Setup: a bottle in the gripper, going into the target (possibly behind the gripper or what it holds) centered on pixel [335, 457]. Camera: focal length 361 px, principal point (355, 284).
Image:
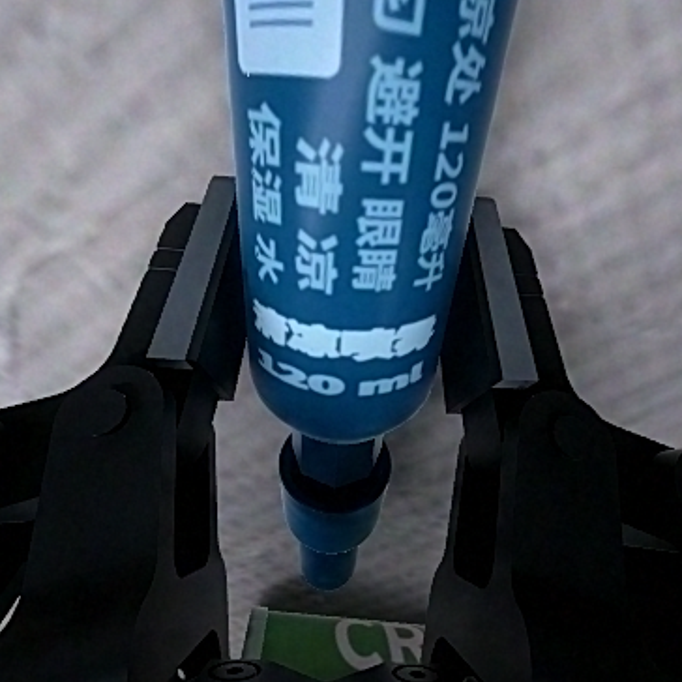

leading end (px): (336, 446)
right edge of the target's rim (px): (383, 460)
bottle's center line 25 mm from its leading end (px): (342, 368)
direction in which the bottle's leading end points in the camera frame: [-0.07, 0.89, 0.45]
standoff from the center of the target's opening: 0.19 cm
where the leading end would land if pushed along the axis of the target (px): (336, 451)
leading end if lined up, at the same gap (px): (336, 451)

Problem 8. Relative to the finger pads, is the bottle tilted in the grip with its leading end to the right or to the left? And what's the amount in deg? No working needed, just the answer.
0°

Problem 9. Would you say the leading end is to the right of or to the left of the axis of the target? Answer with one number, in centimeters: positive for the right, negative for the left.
0.00

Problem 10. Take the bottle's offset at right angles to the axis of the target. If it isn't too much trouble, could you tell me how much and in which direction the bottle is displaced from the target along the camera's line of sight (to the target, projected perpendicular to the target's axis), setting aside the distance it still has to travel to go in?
1.7 mm away from the camera

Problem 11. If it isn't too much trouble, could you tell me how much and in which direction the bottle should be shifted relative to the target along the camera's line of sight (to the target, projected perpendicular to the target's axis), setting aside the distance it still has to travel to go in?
1.7 mm toward the camera

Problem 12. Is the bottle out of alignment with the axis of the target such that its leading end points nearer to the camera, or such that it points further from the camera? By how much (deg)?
0°

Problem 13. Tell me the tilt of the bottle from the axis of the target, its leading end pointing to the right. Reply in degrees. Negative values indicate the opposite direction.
0
